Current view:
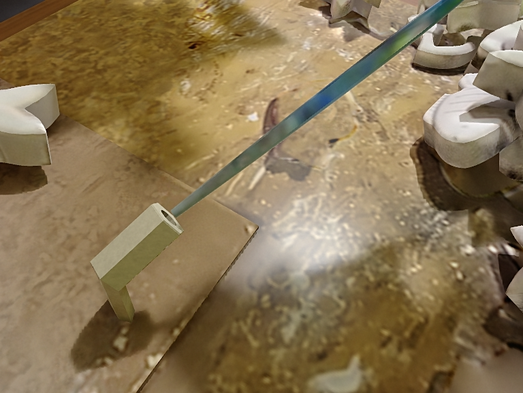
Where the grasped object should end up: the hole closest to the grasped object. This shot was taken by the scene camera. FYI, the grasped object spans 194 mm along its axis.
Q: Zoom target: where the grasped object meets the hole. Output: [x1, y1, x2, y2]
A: [140, 140, 240, 240]
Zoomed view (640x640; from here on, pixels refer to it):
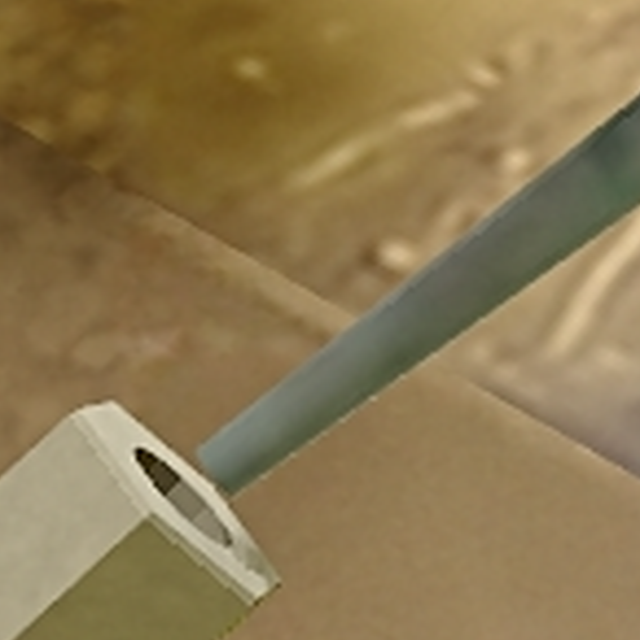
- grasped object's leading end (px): (214, 474)
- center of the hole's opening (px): (183, 497)
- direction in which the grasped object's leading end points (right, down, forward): [-0.79, 0.61, -0.03]
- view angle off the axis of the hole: 78°
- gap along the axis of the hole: 2.5 mm
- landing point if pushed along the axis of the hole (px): (182, 504)

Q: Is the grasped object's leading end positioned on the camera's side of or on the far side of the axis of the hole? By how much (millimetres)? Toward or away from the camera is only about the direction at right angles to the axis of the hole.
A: 1.6 mm to the camera's side

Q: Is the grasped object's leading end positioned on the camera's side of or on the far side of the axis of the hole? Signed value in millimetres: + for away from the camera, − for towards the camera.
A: -1.6

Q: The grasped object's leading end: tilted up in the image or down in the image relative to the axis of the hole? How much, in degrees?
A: 5° up

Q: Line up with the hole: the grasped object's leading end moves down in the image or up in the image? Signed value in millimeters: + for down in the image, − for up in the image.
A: -0.2
